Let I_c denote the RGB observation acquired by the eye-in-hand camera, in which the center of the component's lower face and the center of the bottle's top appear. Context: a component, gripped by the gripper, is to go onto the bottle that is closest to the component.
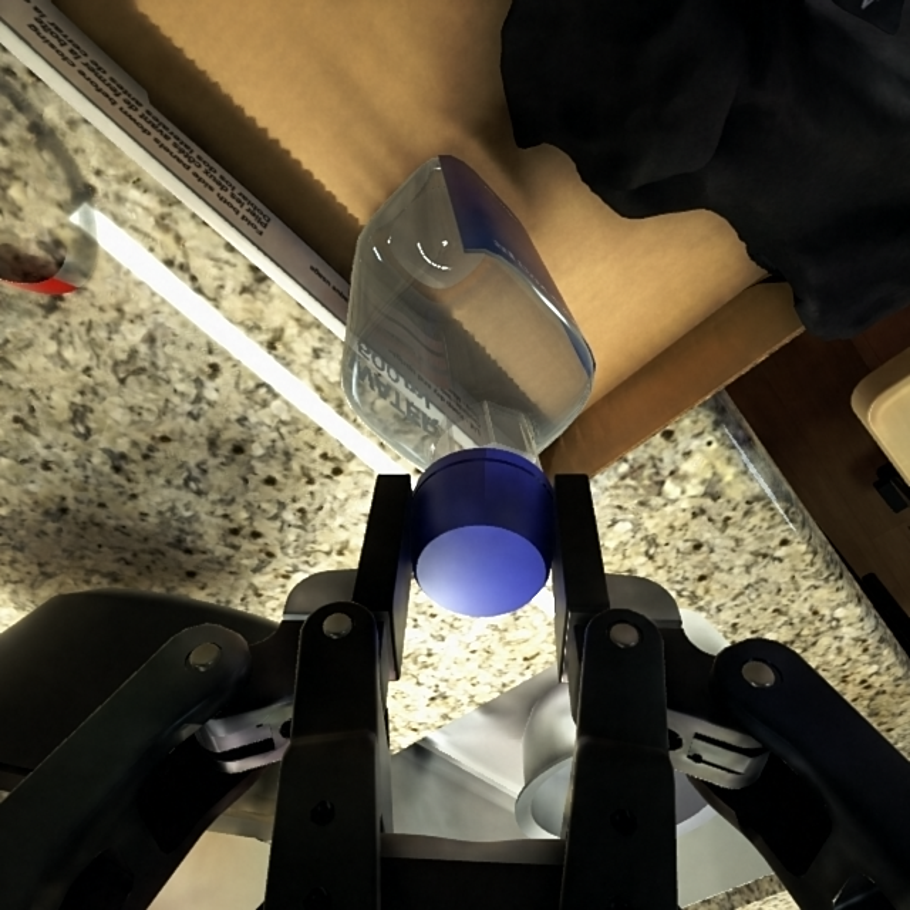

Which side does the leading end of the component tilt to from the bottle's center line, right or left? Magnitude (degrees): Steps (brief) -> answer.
Leading end at (482, 503)
20 mm back along its center line: (480, 568)
If it were straight, that would be at (494, 569)
The difference has a component of 13.3 px left
At about 5.09 px/mm, that's 13.3 / 5.09 = 2.6 mm
Its back end leans asin(2.6 / 20) = 7° that way, so its leading end points right
=> right, 7°
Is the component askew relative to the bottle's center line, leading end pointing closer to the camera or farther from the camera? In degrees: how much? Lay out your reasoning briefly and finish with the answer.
Leading end at (482, 503)
20 mm back along its center line: (480, 568)
If it were straight, that would be at (494, 569)
The difference has a component of 2.8 px closer to the camera
At about 3.56 px/mm, that's 2.8 / 3.56 = 0.8 mm
Its back end leans asin(0.8 / 20) = 2° that way, so its leading end points farther from the camera
=> farther, 2°
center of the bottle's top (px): (490, 489)
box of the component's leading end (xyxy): [412, 445, 555, 555]
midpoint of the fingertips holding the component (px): (481, 505)
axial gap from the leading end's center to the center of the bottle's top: 4.3 mm
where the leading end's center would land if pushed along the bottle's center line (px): (480, 491)
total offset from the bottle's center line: 2.2 mm
